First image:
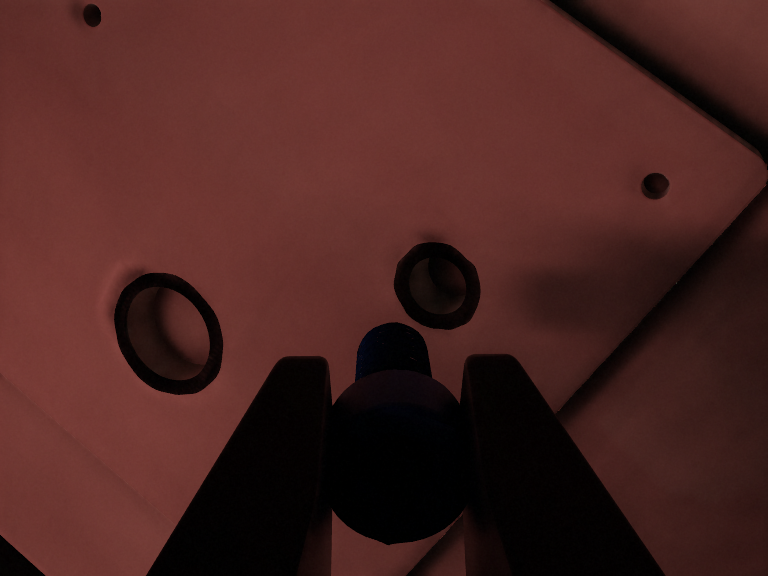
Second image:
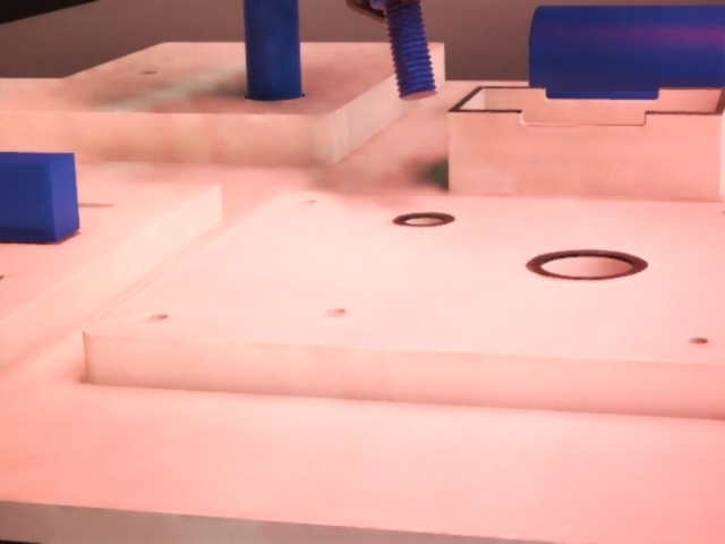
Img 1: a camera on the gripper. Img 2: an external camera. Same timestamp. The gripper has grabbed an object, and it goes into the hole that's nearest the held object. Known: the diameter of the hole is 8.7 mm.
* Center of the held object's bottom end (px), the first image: (392, 354)
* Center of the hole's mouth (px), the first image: (436, 287)
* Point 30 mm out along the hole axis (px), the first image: (357, 363)
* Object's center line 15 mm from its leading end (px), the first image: (395, 409)
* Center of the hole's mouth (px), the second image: (423, 219)
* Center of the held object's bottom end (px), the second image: (418, 96)
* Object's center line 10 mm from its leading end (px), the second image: (409, 48)
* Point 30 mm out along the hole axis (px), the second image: (420, 75)
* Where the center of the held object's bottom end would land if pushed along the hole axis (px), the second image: (421, 216)
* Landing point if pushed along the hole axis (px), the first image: (452, 291)
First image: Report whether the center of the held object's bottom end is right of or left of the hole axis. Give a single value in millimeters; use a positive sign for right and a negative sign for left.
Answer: 2.5
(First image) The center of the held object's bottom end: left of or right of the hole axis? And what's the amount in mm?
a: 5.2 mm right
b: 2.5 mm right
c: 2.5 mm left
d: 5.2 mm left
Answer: b
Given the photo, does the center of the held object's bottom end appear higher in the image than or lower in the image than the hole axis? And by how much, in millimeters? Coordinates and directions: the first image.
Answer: 0.4 mm lower
